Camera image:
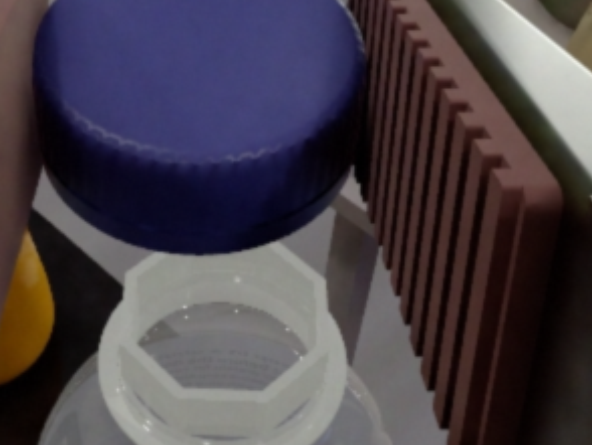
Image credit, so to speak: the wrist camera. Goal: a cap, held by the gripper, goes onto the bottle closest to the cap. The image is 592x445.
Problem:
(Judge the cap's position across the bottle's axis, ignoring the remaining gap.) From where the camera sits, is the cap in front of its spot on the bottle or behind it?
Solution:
behind
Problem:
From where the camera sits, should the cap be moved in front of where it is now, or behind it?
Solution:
in front
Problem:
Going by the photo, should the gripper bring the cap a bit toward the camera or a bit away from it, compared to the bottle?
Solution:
A bit toward the camera, 2.6 mm.
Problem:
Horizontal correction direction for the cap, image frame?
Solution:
right
